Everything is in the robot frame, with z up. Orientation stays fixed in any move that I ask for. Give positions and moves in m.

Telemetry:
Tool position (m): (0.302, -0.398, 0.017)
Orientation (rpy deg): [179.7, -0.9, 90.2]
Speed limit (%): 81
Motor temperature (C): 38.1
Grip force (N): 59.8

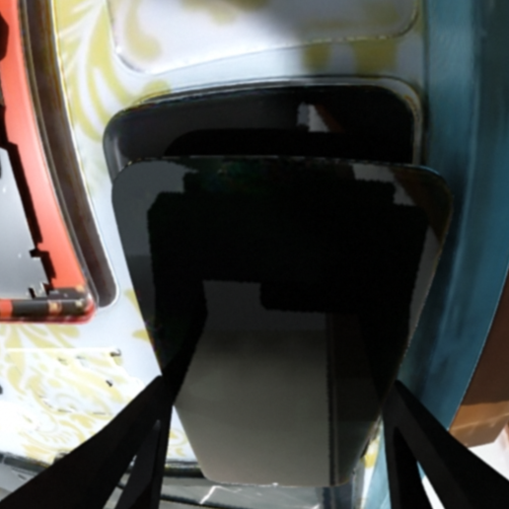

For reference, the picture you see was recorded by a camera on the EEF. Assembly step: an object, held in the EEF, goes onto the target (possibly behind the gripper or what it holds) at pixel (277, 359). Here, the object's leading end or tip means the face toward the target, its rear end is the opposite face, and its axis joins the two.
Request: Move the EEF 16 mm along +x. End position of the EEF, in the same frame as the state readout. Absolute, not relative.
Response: (0.318, -0.398, 0.017)
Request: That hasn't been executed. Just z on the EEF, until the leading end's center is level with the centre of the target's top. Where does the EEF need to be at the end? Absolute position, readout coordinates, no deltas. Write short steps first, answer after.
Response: Now at (0.302, -0.398, 0.017)
Move by (0.000, 0.000, -0.009)
x: 0.302 + 0.000 = 0.302
y: -0.398 + 0.000 = -0.398
z: 0.017 - 0.009 = 0.008
=> (0.302, -0.398, 0.008)
